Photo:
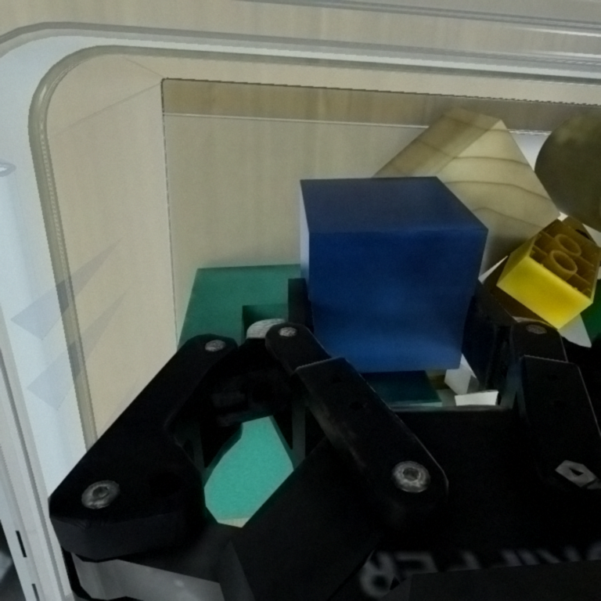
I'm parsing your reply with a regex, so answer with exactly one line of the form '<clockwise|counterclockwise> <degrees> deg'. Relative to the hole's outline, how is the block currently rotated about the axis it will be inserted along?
clockwise 2 deg

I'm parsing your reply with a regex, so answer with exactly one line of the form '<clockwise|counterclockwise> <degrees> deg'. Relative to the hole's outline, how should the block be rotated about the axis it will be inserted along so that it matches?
counterclockwise 2 deg

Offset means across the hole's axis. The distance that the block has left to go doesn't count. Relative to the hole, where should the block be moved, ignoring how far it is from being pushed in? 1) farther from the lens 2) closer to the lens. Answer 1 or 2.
1

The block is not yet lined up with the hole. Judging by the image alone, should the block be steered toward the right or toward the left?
Toward the left

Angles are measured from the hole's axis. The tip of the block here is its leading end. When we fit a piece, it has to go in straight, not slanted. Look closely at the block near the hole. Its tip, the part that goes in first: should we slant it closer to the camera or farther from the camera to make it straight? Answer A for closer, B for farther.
A
